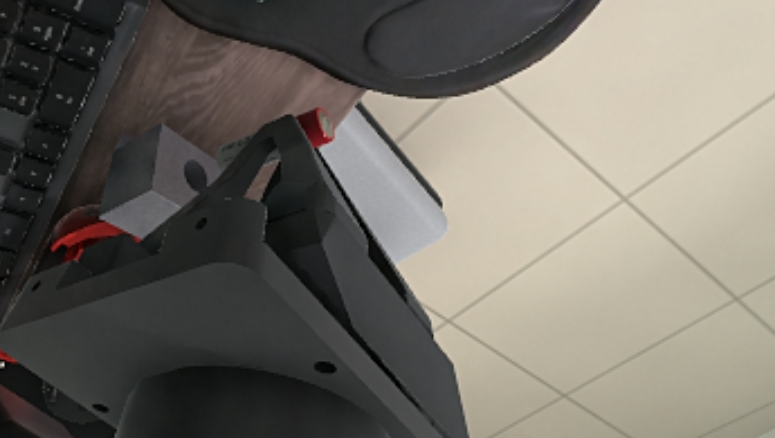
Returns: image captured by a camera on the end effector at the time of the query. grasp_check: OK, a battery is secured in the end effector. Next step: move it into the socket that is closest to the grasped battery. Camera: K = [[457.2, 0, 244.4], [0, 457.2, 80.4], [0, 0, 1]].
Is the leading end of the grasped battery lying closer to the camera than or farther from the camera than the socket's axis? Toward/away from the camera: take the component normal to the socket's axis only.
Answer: Closer
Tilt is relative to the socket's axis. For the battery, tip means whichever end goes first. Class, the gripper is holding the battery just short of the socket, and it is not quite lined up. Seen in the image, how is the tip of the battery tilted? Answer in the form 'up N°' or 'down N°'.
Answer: up 4.8°
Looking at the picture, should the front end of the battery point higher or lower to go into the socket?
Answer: lower
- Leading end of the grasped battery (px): [225, 162]
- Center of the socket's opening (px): [196, 175]
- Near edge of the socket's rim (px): [186, 180]
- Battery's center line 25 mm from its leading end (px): [274, 143]
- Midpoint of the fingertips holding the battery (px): [289, 135]
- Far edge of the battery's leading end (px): [233, 158]
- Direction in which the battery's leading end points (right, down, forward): [-0.81, 0.38, 0.46]
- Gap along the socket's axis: 23.1 mm
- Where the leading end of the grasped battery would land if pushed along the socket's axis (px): [186, 181]
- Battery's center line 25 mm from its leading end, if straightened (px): [272, 138]
